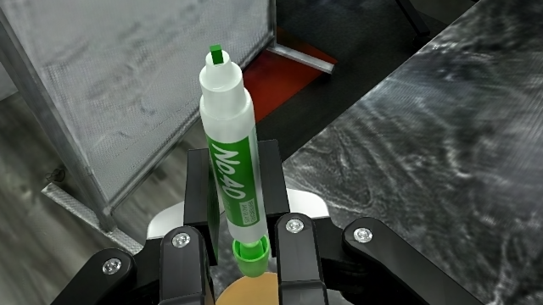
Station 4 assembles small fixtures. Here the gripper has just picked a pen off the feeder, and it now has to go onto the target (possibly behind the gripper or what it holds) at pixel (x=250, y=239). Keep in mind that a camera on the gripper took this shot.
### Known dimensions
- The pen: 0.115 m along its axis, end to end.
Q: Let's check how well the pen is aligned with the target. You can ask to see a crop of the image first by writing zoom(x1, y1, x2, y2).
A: zoom(190, 160, 290, 260)
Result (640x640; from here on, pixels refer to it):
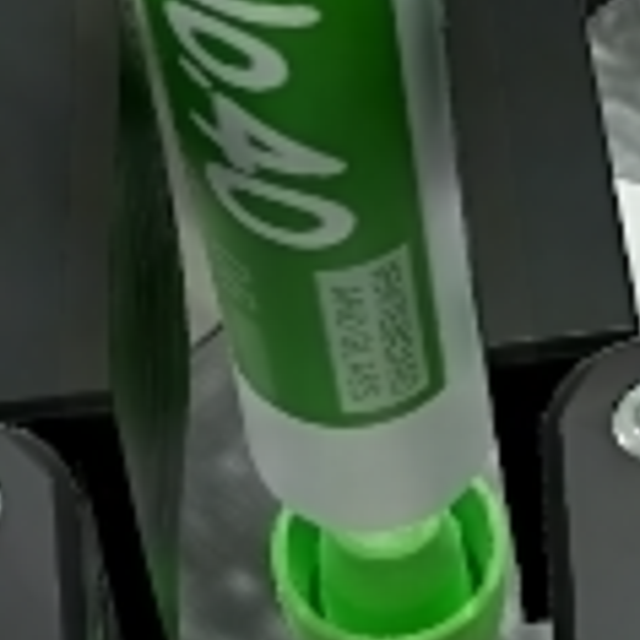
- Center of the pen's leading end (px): (372, 420)
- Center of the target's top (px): (384, 509)
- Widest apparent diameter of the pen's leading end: 251 px
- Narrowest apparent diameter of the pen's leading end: 228 px
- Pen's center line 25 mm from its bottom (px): (343, 265)
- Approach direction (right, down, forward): [0.02, 0.62, 0.78]
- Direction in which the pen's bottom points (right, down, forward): [0.03, 0.54, 0.84]
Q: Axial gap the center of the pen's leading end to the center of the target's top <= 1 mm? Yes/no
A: No
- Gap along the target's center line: 15.1 mm
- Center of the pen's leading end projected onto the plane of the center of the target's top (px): (384, 517)
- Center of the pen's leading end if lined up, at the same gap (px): (372, 412)
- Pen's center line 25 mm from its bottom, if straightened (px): (348, 234)
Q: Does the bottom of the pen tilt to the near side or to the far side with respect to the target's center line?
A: Far side
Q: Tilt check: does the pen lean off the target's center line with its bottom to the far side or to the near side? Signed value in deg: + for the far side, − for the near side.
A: 5.3
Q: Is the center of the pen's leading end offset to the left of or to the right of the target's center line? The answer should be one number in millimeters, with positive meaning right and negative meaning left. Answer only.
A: -0.1
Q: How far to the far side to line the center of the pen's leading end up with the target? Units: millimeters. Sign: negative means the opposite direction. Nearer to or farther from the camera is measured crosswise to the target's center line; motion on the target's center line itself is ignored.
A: 0.6
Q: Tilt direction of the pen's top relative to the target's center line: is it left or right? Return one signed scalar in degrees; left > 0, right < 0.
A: 1.3
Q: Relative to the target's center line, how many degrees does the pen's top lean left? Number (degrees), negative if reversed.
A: 1.3
